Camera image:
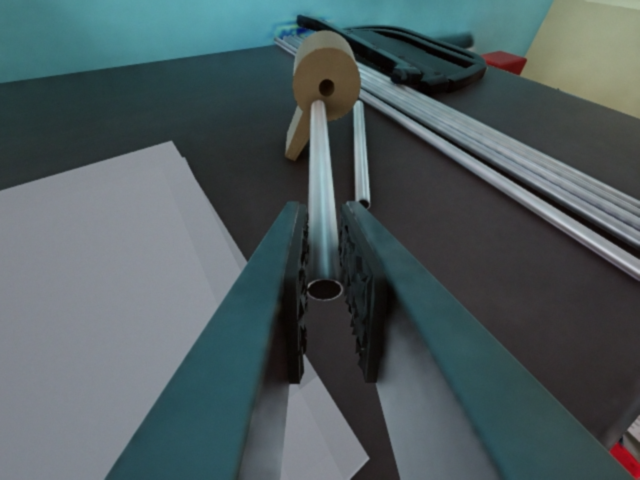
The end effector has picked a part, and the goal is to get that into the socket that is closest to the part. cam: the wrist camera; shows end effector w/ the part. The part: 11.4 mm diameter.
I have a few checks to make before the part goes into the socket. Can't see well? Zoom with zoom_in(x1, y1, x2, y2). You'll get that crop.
zoom_in(260, 50, 360, 150)
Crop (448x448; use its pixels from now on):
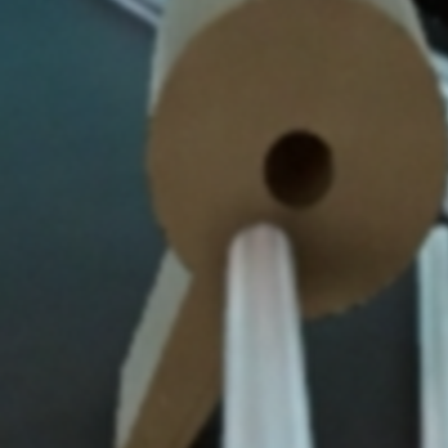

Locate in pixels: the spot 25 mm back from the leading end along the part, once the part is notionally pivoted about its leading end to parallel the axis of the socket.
(264, 326)

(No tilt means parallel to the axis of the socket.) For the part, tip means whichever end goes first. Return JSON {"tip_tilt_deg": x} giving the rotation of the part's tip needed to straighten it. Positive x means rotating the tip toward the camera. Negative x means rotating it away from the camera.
{"tip_tilt_deg": 6.6}

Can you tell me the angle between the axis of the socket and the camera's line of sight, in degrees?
20.3 degrees

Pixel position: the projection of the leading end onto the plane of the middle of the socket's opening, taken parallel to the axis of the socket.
(260, 249)

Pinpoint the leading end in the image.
(260, 258)

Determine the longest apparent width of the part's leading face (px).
70 px

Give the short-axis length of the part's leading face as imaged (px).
64 px

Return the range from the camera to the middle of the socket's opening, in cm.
23.1 cm

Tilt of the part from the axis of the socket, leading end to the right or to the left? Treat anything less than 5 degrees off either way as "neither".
neither

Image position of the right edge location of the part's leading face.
(293, 254)

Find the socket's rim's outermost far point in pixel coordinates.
(302, 208)

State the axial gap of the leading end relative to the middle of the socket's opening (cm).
0.3 cm

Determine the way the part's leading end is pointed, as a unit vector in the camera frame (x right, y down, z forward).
[-0.02, -0.69, 0.72]

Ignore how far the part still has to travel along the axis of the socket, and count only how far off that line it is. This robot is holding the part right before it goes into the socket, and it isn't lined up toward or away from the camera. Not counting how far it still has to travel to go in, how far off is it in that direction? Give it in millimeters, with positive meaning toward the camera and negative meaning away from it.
-12 mm

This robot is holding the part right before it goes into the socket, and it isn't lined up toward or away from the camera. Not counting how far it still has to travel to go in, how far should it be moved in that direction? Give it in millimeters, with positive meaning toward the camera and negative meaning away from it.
+12 mm

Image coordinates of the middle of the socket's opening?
(299, 170)
